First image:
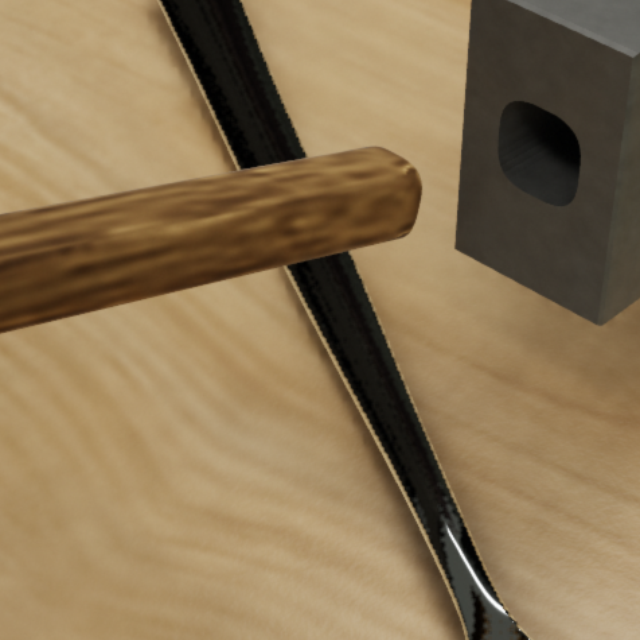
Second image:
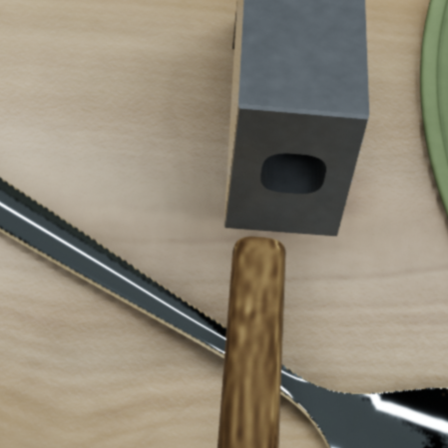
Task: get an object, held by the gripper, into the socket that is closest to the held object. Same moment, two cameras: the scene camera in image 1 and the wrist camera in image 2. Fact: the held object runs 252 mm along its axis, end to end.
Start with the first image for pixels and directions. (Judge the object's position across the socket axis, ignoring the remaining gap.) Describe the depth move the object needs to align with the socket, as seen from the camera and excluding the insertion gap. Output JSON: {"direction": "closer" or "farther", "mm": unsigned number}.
{"direction": "closer", "mm": 3.1}
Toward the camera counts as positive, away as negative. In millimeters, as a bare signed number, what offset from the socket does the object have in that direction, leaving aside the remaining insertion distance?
-3.1
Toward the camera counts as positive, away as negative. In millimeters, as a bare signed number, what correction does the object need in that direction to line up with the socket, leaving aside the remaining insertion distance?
3.1
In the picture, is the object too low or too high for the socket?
It's too high in the picture.
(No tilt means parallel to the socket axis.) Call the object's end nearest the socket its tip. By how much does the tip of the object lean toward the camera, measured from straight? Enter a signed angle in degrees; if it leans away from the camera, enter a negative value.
-9°
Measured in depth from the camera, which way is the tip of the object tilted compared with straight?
Away from the camera
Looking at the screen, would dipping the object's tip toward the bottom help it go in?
No
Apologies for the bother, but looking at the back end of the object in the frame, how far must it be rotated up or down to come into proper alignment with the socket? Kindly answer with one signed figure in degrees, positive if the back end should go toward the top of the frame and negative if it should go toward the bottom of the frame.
-11°
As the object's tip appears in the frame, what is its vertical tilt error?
Tip tilted down
